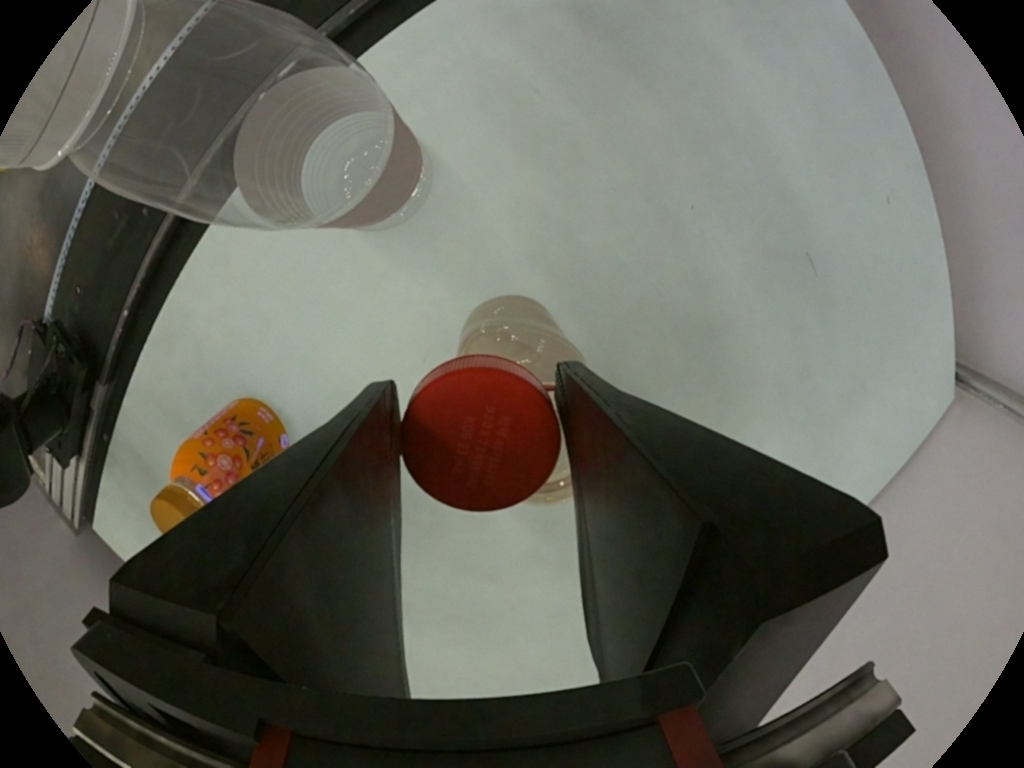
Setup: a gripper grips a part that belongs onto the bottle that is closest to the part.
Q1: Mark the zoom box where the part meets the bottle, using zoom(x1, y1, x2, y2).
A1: zoom(260, 240, 680, 660)
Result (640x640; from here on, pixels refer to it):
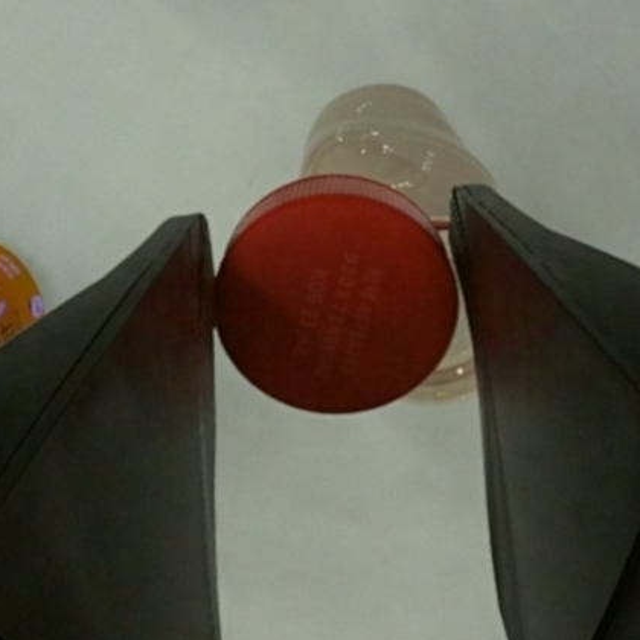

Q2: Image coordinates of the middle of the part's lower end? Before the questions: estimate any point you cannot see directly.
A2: (335, 286)

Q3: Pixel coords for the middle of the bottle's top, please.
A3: (441, 341)

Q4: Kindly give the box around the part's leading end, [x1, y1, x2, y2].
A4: [221, 174, 450, 381]

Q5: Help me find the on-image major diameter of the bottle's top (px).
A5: 173 px

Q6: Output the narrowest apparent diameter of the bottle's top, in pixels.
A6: 139 px

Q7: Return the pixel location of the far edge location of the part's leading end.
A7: (354, 380)

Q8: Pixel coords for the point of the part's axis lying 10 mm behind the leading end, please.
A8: (335, 312)

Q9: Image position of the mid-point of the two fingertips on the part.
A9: (335, 292)

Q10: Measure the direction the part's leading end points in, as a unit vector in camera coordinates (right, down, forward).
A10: [-0.07, -0.32, 0.95]

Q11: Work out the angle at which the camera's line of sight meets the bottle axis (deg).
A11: 35°

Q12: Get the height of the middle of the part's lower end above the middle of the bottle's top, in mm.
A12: 6.2 mm

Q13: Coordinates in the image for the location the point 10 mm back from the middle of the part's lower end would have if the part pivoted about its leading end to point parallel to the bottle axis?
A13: (335, 316)

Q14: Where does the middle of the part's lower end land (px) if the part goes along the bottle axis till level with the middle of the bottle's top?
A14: (336, 269)

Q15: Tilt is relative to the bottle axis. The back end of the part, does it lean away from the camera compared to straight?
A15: No

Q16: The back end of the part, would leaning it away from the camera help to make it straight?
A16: Yes

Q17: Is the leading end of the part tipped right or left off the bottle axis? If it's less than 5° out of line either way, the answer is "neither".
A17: neither

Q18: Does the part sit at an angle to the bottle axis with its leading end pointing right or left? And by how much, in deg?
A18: Left, 1°

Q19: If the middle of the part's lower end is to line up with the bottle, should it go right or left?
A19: Right

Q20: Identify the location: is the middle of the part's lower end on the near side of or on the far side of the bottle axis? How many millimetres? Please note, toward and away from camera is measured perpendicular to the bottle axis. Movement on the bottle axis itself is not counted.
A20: Near side, 19.3 mm

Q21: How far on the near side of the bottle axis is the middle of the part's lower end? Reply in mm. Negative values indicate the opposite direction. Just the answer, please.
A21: 19.3

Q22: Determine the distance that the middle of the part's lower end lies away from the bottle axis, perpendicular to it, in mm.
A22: 26.1 mm
